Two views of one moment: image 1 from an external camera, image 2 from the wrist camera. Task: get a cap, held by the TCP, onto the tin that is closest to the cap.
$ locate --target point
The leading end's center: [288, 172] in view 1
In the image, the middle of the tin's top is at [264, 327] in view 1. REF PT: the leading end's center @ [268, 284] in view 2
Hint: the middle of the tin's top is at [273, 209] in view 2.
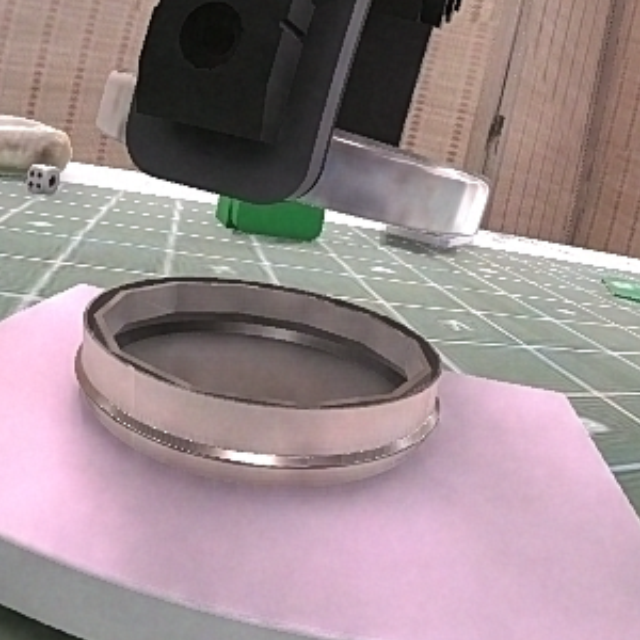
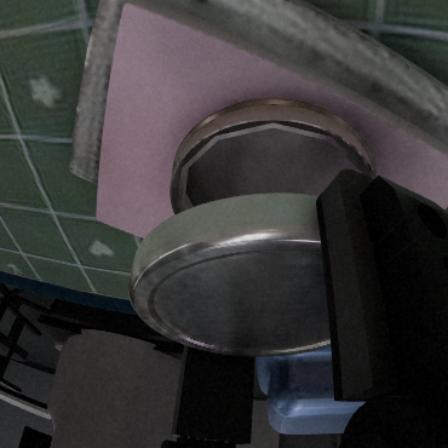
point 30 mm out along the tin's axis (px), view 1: [294, 155]
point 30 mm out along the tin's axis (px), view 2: [269, 295]
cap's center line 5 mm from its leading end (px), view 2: [269, 302]
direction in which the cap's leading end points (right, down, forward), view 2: [0.01, -0.64, 0.77]
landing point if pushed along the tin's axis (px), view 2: [272, 208]
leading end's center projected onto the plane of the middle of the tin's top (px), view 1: [262, 326]
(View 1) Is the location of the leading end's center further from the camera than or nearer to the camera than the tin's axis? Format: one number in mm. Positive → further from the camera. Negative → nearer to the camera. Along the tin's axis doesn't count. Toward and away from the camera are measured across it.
0.5
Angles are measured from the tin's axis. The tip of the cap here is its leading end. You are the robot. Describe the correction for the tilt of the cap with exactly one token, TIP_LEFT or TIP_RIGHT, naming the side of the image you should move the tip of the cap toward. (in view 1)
TIP_RIGHT
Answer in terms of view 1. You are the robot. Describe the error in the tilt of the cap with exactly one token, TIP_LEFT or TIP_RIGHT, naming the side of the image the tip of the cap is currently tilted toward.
TIP_LEFT
